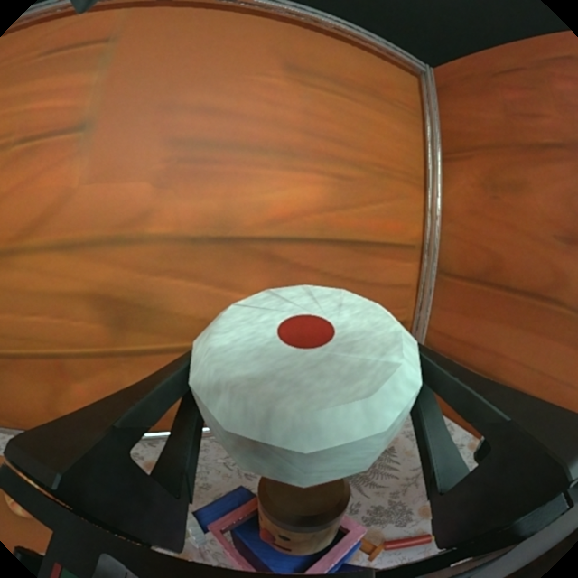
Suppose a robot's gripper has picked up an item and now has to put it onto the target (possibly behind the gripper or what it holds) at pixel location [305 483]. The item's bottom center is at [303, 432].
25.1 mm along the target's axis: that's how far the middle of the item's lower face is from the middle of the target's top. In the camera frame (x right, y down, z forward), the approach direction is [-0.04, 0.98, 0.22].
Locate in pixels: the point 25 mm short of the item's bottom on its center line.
[304, 400]
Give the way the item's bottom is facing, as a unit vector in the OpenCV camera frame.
[0.03, 0.89, 0.46]
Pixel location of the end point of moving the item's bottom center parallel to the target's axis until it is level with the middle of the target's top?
[300, 465]
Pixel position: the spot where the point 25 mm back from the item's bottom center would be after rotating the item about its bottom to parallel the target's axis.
[308, 389]
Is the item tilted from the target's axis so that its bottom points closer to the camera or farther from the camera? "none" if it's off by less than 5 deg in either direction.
farther
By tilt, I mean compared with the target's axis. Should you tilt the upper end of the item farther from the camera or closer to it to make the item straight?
farther
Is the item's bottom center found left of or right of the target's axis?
left
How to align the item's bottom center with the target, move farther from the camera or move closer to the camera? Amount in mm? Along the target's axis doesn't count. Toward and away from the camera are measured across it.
11.8 mm closer
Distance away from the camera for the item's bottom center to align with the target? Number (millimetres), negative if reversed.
-11.8
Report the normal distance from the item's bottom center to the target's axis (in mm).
12.4
